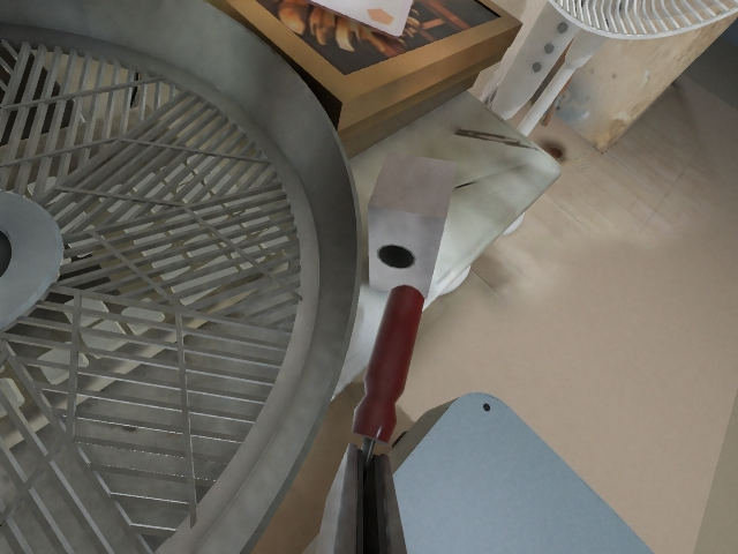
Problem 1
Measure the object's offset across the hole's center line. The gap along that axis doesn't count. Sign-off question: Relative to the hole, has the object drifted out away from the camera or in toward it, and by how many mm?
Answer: Out away from the camera, 2.6 mm
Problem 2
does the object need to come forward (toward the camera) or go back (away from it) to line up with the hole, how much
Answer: forward, 2.6 mm
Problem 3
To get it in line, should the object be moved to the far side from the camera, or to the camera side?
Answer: To the camera side, 2.6 mm.
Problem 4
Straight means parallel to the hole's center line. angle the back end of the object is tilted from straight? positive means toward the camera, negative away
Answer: -2°
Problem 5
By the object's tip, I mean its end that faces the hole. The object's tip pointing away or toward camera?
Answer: toward
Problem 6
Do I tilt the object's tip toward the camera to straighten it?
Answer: No.
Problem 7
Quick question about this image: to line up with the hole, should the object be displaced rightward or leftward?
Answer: It should be displaced leftward.
